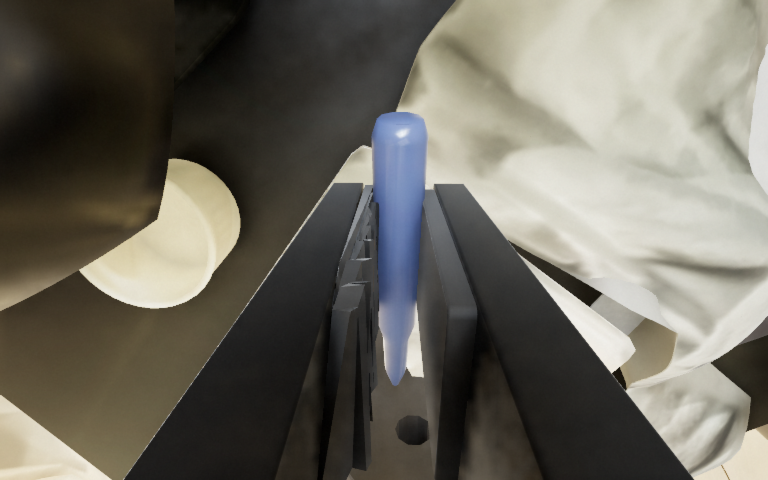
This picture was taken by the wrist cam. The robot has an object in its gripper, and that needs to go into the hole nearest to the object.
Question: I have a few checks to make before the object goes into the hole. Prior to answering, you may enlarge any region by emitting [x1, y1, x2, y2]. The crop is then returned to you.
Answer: [230, 180, 530, 480]
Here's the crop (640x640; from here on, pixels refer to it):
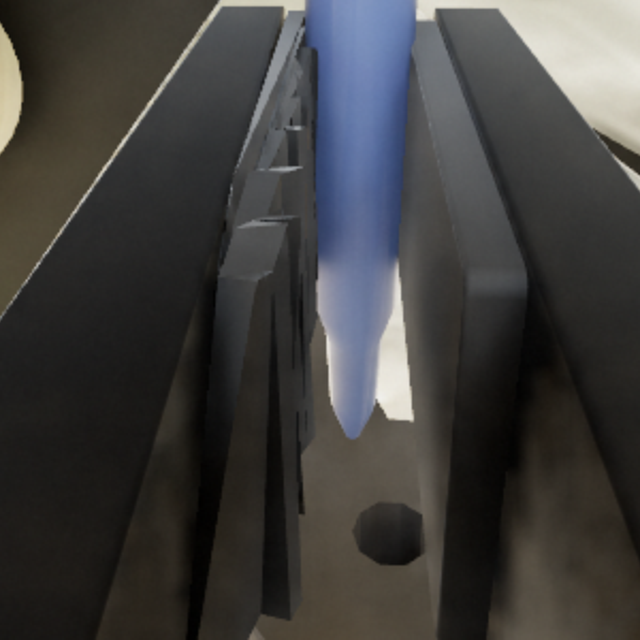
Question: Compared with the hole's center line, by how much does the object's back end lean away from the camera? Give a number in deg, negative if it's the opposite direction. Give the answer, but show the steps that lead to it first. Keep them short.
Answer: If it were straight, the object would be seen about 48° from end-on
It's seen about 33° from end-on
Its back end leans 48 - 33 = 15° nearer to the camera, so its leading end points further from the camera
Final answer: -15
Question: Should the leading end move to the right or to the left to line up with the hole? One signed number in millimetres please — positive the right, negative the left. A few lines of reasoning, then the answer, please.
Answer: Leading end at [352, 432], hole at [391, 532]
Gap along the axis ≈ 21.6 mm
Pushed straight in, it lands at [352, 548]
Its miss has a component of 39.2 px to the left
Scale that way ≈ 6.72 px/mm
Offset = 39.2 / 6.72 = 5.8 mm
Final answer: 5.8
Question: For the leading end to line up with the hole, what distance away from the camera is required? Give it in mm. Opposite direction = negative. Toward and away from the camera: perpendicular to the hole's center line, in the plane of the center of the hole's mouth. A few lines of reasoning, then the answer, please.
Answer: Leading end at [352, 432], hole at [391, 532]
Gap along the axis ≈ 21.6 mm
Pushed straight in, it lands at [352, 548]
Its miss has a component of 18.2 px nearer to the camera
Scale that way ≈ 5.7 px/mm
Offset = 18.2 / 5.7 = 3.2 mm
Final answer: 3.2
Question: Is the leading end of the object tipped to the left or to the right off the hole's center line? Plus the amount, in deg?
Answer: Left, 1°
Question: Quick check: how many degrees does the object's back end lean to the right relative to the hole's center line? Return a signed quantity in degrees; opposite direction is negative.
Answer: 1
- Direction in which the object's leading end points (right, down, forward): [0.01, 0.81, 0.59]
